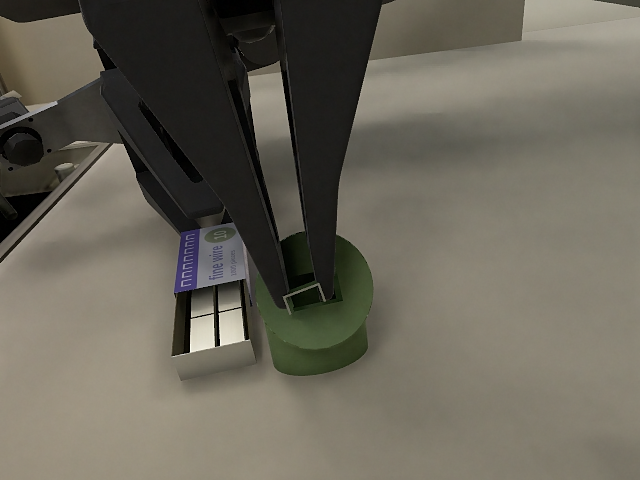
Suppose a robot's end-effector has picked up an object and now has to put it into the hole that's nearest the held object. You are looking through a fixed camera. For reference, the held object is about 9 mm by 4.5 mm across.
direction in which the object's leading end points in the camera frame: [-0.03, 0.06, 1.00]
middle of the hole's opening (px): [315, 289]
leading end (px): [304, 293]
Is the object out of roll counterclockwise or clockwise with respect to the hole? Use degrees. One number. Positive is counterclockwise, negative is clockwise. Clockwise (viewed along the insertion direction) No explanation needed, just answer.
9
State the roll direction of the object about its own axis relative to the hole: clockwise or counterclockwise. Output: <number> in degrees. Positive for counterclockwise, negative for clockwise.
9
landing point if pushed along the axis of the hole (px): [304, 292]
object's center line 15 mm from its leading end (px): [304, 296]
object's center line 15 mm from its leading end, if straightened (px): [308, 294]
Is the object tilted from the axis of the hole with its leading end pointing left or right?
right
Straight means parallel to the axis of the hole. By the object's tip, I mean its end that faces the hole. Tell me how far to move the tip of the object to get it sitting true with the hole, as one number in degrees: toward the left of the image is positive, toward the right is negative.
4°
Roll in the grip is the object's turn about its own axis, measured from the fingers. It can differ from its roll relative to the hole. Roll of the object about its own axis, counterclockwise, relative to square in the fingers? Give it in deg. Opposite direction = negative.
9
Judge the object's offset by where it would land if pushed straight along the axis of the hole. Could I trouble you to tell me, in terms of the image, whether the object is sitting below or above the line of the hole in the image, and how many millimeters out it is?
Below, 1.0 mm
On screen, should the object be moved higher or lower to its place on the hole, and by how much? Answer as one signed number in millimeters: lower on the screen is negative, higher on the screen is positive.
+1.0 mm
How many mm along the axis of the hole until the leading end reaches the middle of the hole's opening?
Can't tell exactly from nearly end-on: about 0 to 14 mm. A look from the side would settle it.
